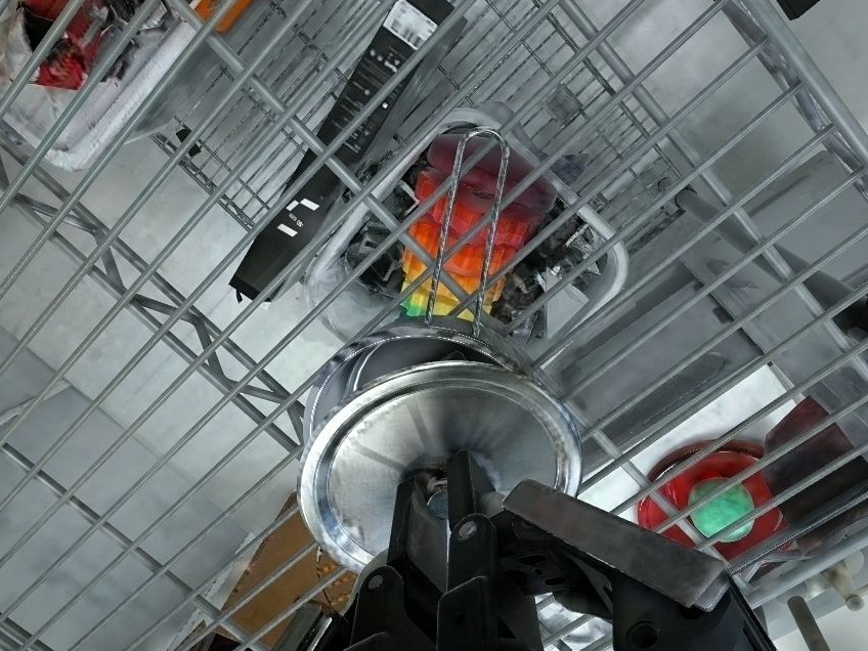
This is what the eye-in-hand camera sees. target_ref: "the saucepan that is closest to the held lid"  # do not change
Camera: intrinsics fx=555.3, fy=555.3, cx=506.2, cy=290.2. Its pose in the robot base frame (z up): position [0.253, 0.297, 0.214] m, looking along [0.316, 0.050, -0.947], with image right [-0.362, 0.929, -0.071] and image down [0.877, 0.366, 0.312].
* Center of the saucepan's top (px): (427, 446)
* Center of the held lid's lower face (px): (446, 482)
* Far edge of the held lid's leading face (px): (412, 583)
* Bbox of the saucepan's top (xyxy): [302, 327, 555, 549]
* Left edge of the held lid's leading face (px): (299, 464)
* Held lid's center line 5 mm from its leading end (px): (447, 492)
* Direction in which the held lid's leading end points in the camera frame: [-0.17, -0.39, 0.90]
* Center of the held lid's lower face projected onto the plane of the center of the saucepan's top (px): (454, 450)
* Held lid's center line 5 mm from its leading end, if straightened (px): (443, 491)

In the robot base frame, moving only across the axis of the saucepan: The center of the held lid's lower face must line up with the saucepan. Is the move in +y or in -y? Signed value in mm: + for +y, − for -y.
-10.4

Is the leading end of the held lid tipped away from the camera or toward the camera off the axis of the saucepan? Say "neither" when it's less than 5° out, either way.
neither

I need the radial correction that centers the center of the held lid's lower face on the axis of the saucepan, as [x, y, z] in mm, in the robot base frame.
[2.8, -10.4, 0.0]

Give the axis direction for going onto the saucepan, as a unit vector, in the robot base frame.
[0.00, 0.00, -1.00]

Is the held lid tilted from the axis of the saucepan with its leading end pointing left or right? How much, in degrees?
15° left

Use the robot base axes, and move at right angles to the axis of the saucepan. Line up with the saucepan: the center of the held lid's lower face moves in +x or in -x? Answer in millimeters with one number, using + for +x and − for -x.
2.8
